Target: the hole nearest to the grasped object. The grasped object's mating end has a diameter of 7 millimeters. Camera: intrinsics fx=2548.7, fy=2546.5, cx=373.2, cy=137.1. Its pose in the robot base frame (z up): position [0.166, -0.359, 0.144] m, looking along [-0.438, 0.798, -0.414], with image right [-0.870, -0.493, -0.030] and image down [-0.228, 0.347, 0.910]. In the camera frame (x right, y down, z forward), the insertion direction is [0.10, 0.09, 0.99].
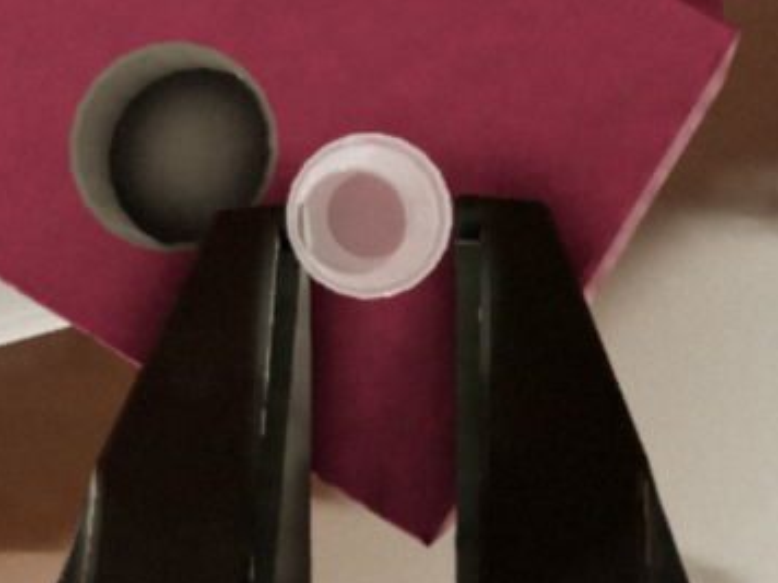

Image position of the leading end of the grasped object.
[353, 221]

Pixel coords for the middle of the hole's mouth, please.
[173, 146]

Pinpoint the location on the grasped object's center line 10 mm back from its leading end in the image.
[364, 217]

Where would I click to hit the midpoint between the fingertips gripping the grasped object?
[369, 194]

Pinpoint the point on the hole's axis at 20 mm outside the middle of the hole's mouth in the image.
[100, 111]

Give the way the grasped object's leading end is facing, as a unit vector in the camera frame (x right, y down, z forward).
[-0.07, 0.06, 1.00]

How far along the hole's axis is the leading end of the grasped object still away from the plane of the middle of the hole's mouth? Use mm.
Hard to tell when looking along the axis: about 0 to 9 mm. A look from the side would settle it.

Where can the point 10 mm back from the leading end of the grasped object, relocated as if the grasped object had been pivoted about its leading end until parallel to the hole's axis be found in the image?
[332, 210]

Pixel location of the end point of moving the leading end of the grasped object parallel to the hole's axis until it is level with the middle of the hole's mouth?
[356, 223]

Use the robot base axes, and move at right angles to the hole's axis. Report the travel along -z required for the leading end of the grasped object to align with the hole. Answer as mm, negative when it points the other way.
4.2

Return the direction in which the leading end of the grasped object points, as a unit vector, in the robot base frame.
[-0.39, 0.85, -0.36]

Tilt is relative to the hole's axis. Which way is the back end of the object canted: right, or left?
It's canted right.

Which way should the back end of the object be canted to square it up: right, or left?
It should be canted left.

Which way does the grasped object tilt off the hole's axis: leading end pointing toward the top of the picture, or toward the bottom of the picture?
up

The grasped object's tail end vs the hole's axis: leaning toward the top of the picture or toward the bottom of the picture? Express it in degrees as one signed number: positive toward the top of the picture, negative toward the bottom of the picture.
-2

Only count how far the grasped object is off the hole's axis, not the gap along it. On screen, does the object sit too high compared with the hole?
No

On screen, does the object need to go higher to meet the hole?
Yes

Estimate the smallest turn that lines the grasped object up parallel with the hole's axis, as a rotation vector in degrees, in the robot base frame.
[0, 4, 9]
